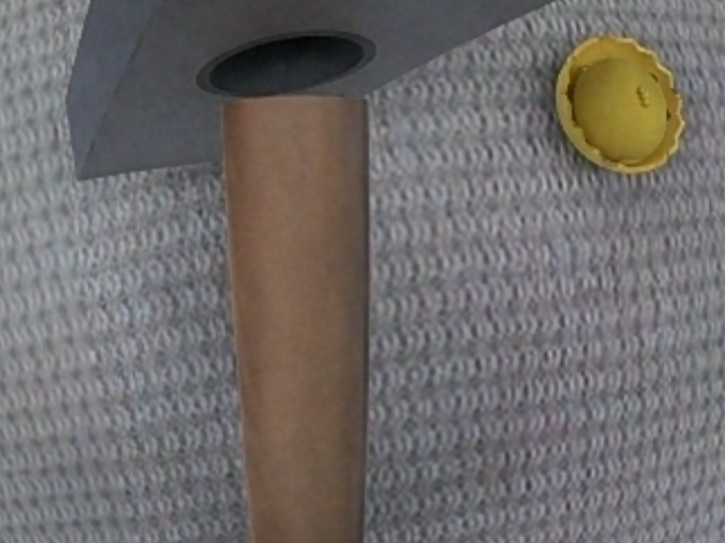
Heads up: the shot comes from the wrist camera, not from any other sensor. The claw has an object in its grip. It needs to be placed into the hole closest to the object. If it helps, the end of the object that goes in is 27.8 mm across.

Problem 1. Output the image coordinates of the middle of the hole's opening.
(286, 67)
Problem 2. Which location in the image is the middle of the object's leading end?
(294, 100)
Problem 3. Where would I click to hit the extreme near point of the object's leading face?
(290, 95)
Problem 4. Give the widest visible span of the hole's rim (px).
158
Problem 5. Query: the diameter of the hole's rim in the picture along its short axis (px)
50
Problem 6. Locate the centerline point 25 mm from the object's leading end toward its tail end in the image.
(299, 228)
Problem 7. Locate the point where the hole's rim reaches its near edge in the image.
(280, 39)
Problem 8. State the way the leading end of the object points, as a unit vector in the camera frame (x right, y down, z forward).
[-0.04, -0.92, -0.40]
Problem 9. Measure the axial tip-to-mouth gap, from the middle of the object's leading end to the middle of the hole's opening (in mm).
5.4
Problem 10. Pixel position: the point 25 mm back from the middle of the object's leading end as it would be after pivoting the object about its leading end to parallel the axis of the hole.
(318, 227)
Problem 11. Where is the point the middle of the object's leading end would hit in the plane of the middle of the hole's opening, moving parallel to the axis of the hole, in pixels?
(289, 74)
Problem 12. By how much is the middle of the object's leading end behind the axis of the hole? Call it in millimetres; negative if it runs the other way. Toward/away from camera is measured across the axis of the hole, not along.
4.7
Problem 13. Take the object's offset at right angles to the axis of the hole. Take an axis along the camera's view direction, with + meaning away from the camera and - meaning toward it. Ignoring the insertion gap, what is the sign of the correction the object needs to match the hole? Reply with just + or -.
-
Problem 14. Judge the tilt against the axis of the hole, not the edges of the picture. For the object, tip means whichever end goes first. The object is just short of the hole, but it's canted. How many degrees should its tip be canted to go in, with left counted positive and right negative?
+8.7°
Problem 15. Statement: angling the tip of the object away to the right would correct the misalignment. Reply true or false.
false
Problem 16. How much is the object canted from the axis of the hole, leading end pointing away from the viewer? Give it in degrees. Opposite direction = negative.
-12.0
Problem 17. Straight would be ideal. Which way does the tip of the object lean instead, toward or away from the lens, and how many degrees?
Toward the lens, 12.0°
